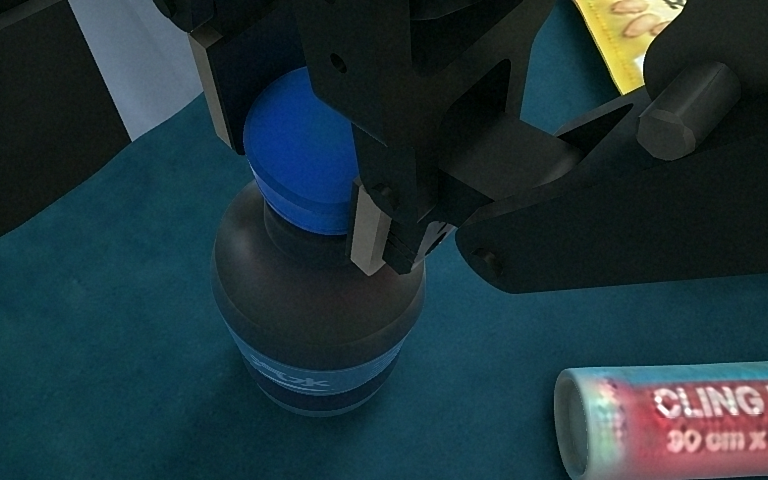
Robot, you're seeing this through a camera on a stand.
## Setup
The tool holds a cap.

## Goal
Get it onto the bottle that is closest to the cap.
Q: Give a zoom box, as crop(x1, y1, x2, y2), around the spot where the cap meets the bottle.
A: crop(240, 60, 450, 270)
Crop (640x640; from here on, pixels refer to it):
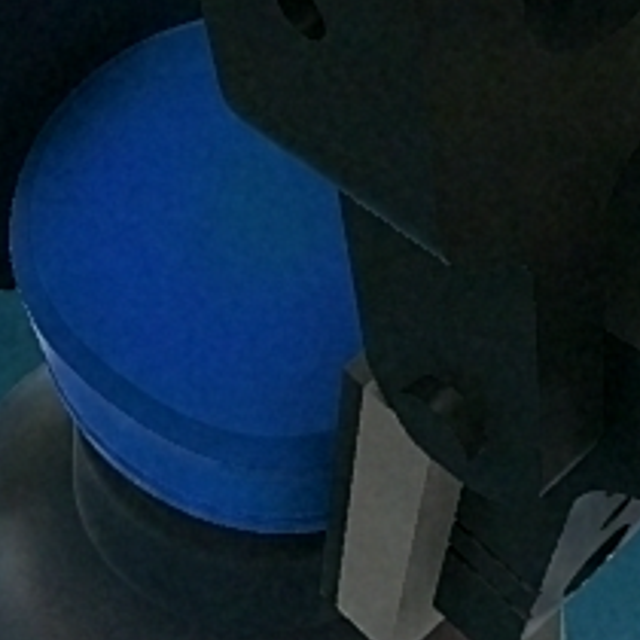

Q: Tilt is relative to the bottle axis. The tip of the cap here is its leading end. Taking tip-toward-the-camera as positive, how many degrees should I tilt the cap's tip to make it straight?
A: 8 degrees

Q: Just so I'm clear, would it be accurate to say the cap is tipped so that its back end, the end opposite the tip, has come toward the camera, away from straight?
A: Yes

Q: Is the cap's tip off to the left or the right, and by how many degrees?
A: The right, 6°

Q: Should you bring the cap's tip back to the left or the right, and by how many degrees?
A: The left, 6°

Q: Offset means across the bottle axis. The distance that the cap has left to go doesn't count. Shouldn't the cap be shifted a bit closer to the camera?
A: Yes

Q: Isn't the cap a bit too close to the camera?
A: No

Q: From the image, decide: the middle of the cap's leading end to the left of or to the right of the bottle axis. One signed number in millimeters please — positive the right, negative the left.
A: 1
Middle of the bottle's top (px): (261, 378)
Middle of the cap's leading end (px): (276, 314)
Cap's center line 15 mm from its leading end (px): (255, 217)
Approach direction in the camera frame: [-0.10, 0.43, 0.90]
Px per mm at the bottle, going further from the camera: 11.7
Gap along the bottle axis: 5 mm
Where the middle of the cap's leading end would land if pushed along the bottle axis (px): (274, 352)
